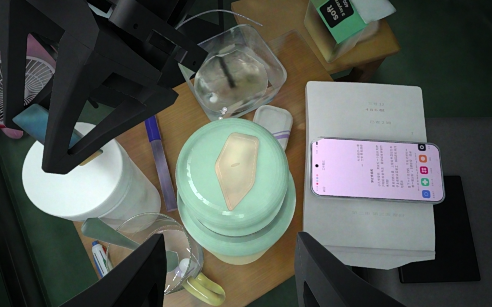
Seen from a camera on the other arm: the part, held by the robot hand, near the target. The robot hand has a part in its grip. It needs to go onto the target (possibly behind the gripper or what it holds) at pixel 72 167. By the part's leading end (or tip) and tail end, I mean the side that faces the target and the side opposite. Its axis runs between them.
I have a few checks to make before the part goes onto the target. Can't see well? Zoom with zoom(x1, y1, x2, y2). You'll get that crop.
zoom(0, 70, 220, 290)
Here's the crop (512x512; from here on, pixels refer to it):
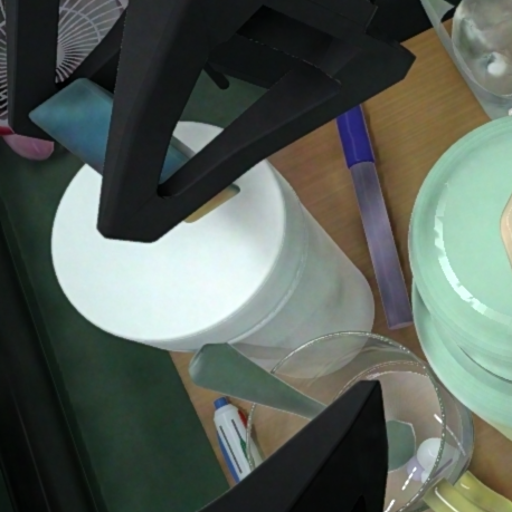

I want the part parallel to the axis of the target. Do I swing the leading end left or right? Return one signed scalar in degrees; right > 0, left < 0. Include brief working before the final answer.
Leading end at x=166, y=169
20 mm back along its center line: x=121, y=145
If it were straight, that would be at x=134, y=144
The difference has a component of 13.2 px left
At about 4.02 px/mm, that's 13.2 / 4.02 = 3.3 mm
Its tail end leans asin(3.3 / 20) = 9° that way, so its leading end points right
So: -9

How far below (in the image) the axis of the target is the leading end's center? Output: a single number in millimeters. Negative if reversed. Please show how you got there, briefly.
Leading end at x=166, y=169, target at x=168, y=226
Gap along the axis ≈ 33.3 mm
Pushed straight on, it lands at x=210, y=202
Its miss has a component of 24.4 px up in the image
Scale that way ≈ 3.13 px/mm
Offset = 24.4 / 3.13 = 7.8 mm
So: -7.8
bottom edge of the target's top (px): x=152, y=341
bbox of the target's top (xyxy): [51, 120, 282, 340]
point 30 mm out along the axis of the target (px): x=123, y=199
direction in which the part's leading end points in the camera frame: [0.13, 0.27, 0.95]
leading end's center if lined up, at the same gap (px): x=117, y=195
